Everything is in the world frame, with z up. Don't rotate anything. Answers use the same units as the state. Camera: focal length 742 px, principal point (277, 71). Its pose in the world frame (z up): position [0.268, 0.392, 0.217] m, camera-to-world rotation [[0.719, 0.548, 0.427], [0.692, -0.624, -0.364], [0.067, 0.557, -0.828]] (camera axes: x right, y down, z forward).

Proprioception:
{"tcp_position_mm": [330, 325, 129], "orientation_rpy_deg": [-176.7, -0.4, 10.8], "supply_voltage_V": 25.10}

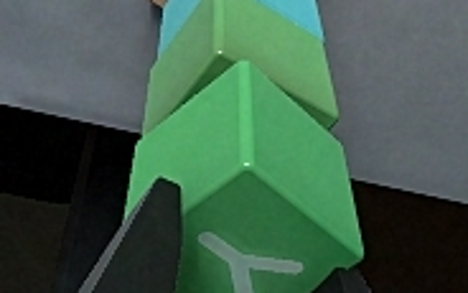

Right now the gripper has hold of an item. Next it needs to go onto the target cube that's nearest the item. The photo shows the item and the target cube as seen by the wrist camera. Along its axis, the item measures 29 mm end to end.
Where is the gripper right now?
[330, 325, 129]

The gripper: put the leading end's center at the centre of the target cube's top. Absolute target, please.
[330, 325, 127]
